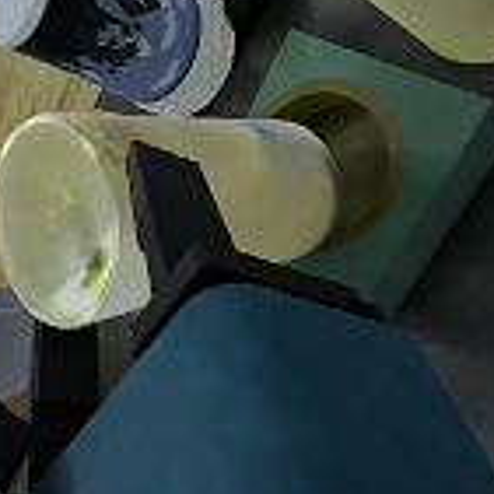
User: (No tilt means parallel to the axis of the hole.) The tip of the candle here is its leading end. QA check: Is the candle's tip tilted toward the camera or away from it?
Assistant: The tip is tilted 2.2° away from the camera.

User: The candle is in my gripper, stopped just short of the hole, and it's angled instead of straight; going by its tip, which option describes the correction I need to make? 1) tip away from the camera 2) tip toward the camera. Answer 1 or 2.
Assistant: 2

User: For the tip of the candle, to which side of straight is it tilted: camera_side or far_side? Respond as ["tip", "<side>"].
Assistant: ["tip", "far_side"]

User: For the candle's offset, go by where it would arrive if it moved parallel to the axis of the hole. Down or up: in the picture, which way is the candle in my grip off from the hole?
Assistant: down

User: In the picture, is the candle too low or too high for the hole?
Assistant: It's too low in the picture.

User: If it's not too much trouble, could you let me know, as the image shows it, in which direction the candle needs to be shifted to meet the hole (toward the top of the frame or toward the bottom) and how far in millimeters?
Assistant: Toward the top of the frame, 17.3 mm

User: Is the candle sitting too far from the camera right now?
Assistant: Yes

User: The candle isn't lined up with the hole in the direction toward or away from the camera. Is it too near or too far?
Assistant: Too far

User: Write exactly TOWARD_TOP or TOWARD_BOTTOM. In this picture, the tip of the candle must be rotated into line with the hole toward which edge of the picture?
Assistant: TOWARD_BOTTOM

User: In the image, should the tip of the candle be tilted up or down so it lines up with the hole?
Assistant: down

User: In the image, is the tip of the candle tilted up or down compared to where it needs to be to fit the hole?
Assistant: up
